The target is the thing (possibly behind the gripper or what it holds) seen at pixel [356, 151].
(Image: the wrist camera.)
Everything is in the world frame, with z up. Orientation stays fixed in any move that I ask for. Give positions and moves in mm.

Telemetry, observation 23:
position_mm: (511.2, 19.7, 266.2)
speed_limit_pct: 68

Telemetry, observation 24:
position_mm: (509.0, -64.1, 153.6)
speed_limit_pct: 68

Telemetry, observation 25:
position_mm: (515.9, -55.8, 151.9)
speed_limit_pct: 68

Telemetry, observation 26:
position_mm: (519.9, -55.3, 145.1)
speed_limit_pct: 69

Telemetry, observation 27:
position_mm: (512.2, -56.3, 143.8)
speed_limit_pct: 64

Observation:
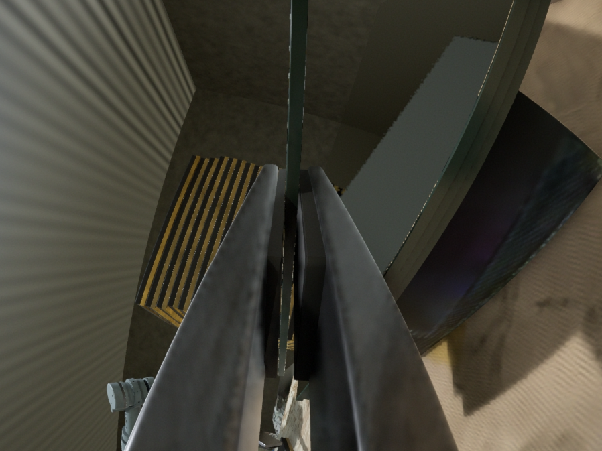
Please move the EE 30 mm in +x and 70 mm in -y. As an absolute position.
(542.2, -126.3, 143.8)
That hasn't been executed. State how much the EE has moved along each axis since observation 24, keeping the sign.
(3.2, 7.8, -9.8)
